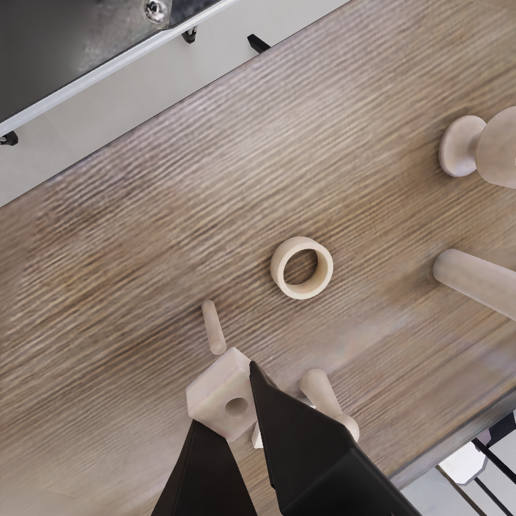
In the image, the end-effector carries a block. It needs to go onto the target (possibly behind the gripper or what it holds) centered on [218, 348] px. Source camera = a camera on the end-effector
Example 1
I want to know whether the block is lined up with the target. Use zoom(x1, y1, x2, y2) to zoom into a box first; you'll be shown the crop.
zoom(170, 320, 310, 460)
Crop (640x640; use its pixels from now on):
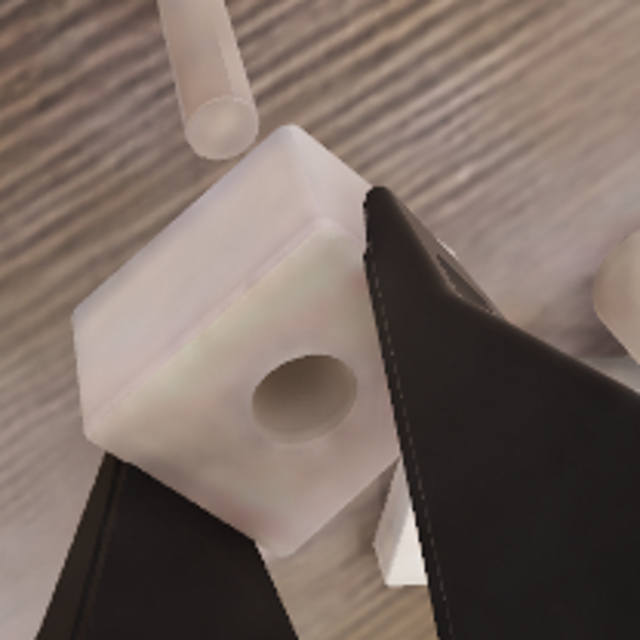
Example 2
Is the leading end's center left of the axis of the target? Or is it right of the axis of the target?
right
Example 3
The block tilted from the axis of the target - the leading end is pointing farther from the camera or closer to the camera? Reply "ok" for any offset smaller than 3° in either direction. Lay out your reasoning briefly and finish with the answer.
Leading end at (269, 284)
10 mm back along its center line: (290, 355)
If it were straight, that would be at (288, 354)
The difference has a component of 1.3 px farther from the camera
At about 7.91 px/mm, that's 1.3 / 7.91 = 0.2 mm
Its back end leans asin(0.2 / 10) = 1° that way, so its leading end points closer to the camera
So: ok
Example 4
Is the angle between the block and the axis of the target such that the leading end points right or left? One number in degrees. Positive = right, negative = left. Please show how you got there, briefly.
Leading end at (269, 284)
10 mm back along its center line: (290, 355)
If it were straight, that would be at (288, 354)
The difference has a component of 2.3 px right
At about 10.49 px/mm, that's 2.3 / 10.49 = 0.2 mm
Its back end leans asin(0.2 / 10) = 1° that way, so its leading end points left
So: -1
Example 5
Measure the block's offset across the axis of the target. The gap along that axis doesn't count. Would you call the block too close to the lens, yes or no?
No
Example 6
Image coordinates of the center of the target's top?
(223, 130)
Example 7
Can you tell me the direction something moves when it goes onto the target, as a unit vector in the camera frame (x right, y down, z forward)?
[-0.26, -0.32, 0.91]
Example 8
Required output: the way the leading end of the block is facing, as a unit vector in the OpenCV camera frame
[-0.29, -0.33, 0.90]
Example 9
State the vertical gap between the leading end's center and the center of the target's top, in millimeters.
23.1 mm
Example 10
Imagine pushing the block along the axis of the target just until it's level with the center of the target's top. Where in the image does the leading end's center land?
(235, 151)
